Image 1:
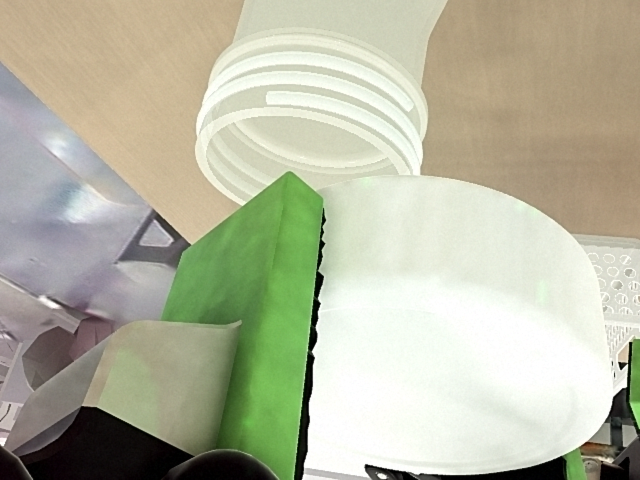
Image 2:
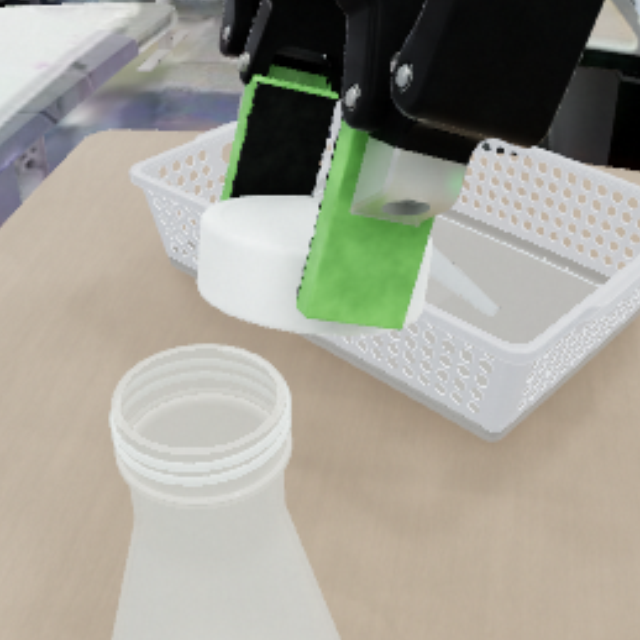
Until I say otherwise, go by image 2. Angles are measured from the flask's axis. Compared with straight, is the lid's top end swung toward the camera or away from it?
The top end is swung away from the camera.

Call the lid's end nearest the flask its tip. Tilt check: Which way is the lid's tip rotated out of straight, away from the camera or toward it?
The tip is rotated 13° toward the camera.

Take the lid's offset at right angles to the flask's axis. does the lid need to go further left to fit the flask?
yes

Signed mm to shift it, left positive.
28.8 mm

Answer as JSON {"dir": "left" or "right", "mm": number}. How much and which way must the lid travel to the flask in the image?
{"dir": "left", "mm": 28.8}

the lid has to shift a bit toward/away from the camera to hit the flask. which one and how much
toward, 0.8 mm

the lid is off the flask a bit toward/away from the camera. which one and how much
away, 0.8 mm

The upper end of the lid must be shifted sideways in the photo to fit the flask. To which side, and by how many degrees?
Left, 7°
